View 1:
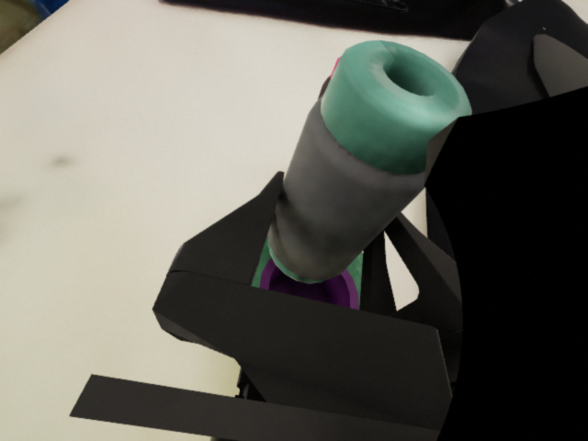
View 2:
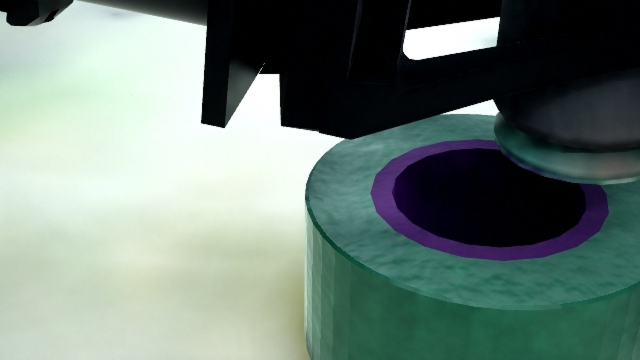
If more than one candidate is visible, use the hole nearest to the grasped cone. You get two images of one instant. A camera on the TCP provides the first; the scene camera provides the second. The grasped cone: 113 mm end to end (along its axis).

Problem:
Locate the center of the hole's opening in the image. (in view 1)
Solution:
(310, 291)
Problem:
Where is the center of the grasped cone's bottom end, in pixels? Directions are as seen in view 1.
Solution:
(305, 245)
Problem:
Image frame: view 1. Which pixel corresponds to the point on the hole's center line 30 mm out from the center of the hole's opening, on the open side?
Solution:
(325, 276)
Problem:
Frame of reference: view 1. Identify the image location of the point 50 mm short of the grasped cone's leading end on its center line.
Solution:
(332, 202)
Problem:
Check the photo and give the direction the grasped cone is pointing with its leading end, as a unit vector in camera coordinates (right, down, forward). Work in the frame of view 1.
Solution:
[-0.21, 0.49, 0.84]
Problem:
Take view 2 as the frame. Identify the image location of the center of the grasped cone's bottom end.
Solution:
(583, 140)
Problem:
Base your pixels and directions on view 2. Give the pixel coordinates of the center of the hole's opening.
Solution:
(488, 193)
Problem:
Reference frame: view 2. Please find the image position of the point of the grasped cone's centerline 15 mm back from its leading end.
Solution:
(590, 90)
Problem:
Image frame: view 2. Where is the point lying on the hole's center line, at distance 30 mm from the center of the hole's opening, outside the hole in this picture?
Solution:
(500, 95)
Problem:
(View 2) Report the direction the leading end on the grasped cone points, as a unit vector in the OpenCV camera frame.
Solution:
[0.01, 0.86, 0.51]
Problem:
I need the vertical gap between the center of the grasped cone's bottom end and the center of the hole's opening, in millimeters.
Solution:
15 mm
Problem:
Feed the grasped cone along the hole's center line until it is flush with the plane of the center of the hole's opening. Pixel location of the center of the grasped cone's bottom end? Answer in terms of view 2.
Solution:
(575, 185)
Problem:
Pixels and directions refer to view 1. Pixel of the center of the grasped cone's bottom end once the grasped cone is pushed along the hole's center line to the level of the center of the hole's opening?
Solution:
(300, 254)
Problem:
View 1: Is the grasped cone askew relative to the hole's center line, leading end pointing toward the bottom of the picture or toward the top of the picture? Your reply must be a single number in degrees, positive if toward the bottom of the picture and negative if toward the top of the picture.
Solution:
-1
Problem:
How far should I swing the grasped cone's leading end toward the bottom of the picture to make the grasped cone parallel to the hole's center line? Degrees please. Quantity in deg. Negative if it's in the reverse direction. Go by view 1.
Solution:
1
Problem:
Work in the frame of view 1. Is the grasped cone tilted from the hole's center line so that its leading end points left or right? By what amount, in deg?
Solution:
0°
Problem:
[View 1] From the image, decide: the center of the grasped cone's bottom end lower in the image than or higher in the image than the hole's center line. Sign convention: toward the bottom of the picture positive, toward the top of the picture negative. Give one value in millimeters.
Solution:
-25
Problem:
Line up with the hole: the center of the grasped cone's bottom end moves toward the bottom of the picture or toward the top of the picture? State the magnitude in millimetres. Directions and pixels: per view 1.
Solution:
down, 25 mm
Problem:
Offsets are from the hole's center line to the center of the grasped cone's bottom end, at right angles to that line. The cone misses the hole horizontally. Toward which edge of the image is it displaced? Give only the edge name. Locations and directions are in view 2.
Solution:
right
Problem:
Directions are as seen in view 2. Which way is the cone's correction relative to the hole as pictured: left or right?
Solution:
Left
